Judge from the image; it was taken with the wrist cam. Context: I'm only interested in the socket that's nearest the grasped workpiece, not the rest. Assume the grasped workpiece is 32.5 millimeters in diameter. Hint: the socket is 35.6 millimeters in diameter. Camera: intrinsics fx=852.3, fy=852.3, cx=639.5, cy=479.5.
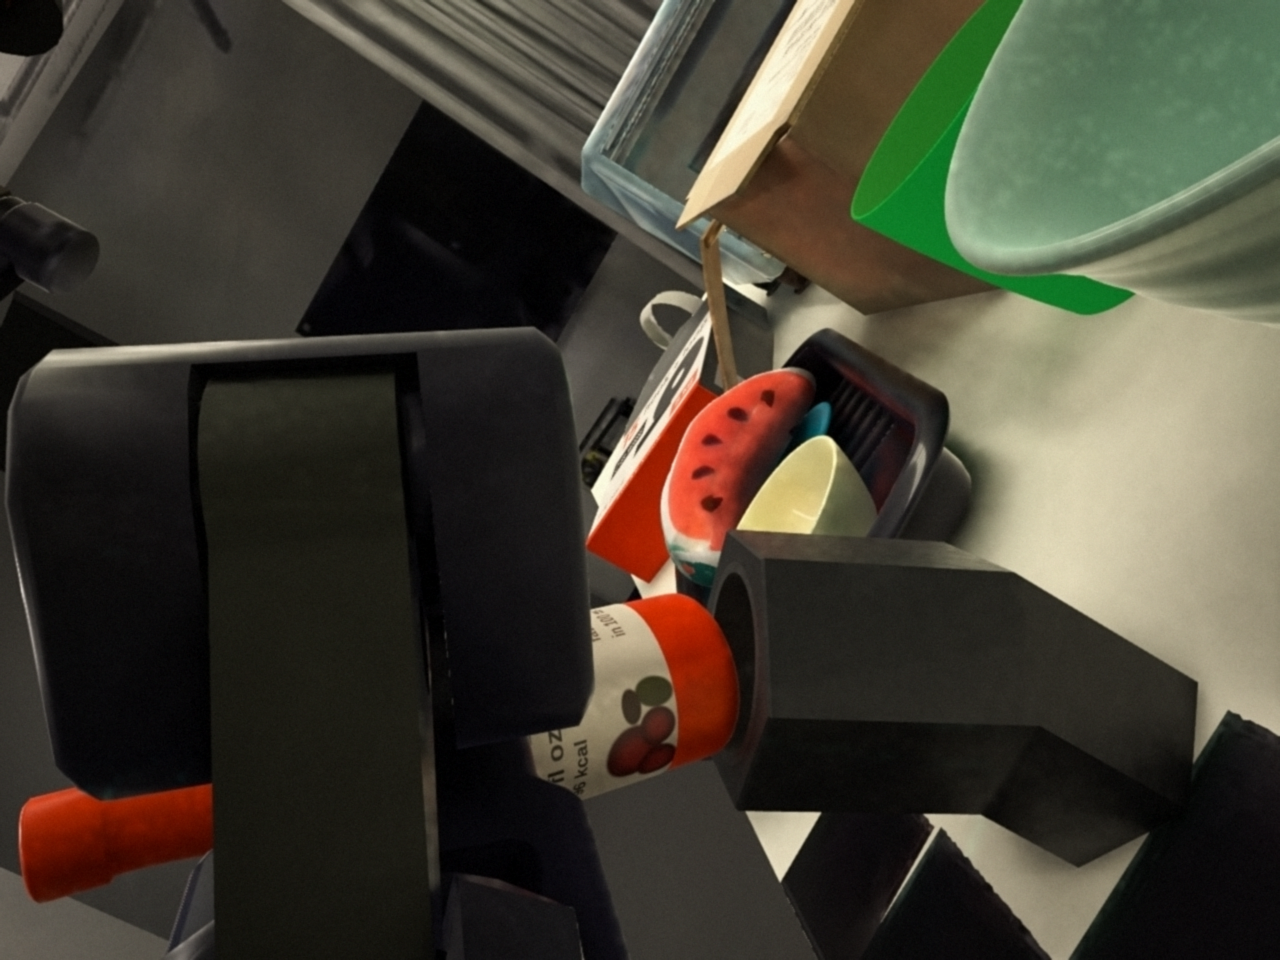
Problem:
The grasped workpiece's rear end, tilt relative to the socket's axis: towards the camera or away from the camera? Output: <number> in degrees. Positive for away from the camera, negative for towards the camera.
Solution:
-18
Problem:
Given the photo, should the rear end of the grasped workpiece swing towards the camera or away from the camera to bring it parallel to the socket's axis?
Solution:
Away
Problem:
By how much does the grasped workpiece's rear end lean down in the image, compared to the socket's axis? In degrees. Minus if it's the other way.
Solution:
+15
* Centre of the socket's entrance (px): (730, 661)
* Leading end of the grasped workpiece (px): (700, 669)
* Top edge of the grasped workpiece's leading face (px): (684, 592)
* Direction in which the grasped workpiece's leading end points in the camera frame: [0.88, -0.13, 0.46]
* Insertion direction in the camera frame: [0.99, 0.07, 0.14]
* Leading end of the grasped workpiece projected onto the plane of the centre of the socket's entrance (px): (730, 670)
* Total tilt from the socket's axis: 23 deg
